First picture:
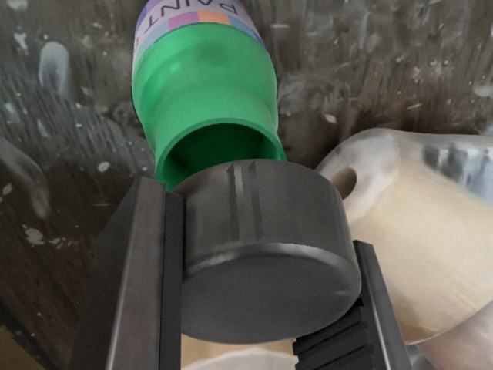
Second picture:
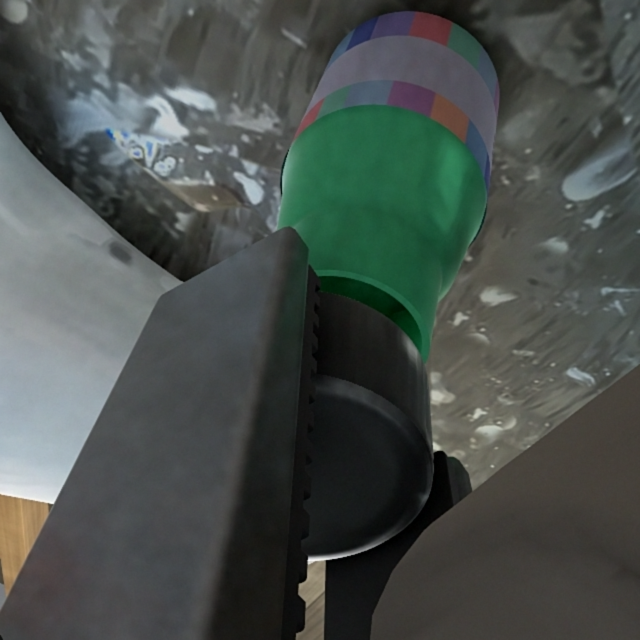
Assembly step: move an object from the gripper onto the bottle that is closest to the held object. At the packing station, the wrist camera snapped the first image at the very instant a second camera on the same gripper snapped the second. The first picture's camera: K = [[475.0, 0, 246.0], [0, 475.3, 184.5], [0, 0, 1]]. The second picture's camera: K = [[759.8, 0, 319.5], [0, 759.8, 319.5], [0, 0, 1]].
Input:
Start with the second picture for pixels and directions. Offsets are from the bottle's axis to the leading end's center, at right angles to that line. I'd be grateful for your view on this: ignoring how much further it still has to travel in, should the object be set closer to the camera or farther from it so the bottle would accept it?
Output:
farther
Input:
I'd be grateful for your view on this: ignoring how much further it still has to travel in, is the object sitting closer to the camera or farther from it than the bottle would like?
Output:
closer
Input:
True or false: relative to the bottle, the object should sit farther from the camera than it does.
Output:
True
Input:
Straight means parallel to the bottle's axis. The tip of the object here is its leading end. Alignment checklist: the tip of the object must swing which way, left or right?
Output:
right
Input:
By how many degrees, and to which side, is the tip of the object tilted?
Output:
8° to the left
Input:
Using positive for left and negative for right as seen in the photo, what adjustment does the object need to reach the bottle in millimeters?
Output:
-3.2 mm
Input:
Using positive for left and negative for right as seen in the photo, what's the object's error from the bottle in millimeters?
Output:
+3.2 mm
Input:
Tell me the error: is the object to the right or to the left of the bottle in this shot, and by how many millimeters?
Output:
To the left, 3.2 millimeters
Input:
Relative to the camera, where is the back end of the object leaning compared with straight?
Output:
Toward the camera
